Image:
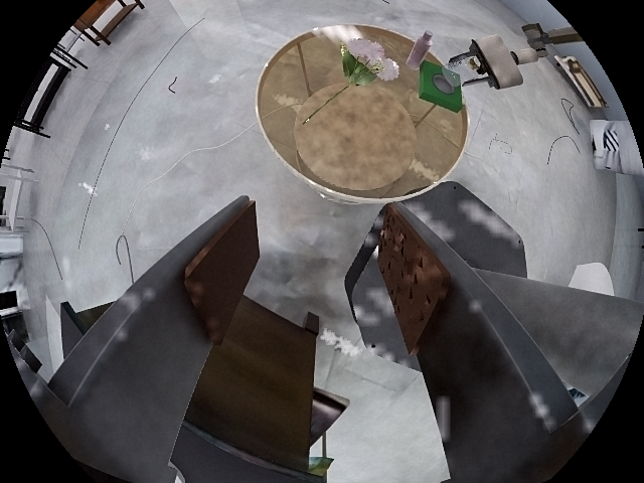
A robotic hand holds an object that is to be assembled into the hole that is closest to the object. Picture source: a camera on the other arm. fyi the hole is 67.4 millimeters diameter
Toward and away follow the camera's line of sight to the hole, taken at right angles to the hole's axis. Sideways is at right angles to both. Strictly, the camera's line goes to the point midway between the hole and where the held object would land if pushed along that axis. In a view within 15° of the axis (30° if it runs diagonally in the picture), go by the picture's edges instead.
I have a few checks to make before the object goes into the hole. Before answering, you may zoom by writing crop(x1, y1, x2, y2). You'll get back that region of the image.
crop(380, 10, 490, 120)
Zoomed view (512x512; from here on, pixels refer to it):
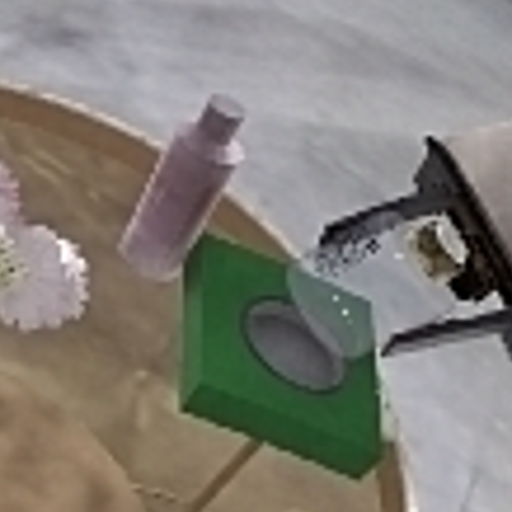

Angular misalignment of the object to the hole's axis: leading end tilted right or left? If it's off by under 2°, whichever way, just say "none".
Left
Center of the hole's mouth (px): (296, 344)
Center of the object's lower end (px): (321, 311)
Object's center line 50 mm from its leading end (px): (387, 276)
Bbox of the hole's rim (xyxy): [246, 301, 345, 388]
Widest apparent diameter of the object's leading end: 113 px
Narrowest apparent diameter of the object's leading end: 39 px
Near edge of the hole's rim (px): (275, 370)
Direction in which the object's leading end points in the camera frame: [-0.40, -0.02, 0.92]
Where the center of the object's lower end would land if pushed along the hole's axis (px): (296, 344)
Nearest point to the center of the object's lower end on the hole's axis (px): (322, 311)
